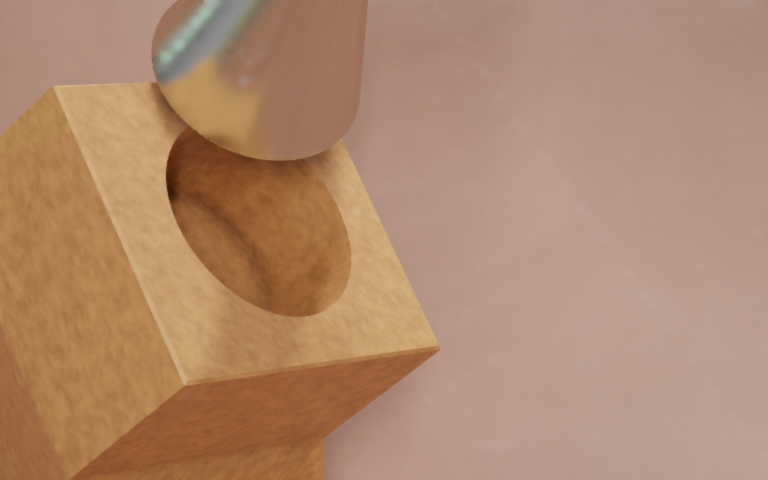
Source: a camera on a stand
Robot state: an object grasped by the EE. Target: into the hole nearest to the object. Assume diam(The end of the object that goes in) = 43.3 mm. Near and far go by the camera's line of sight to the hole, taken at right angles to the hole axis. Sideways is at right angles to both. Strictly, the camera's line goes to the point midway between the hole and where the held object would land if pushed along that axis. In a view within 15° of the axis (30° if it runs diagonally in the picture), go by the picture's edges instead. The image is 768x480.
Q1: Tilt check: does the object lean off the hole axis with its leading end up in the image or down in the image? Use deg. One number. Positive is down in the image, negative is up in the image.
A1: 14
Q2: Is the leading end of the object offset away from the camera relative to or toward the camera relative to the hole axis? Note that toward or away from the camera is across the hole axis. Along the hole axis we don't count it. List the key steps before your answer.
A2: Leading end at [256, 72], hole at [260, 216]
Gap along the axis ≈ 8.9 mm
Pushed straight in, it lands at [229, 96]
Its miss has a component of 56.5 px away from the camera
Scale that way ≈ 3.15 px/mm
Offset = 56.5 / 3.15 = 17.9 mm
Final answer: away
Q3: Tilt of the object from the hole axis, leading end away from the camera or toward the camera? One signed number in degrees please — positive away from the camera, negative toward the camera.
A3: 13
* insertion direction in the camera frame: [-0.62, 0.50, 0.61]
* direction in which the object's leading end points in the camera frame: [-0.33, 0.55, 0.77]
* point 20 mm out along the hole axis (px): [321, 164]
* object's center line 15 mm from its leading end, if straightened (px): [301, 31]
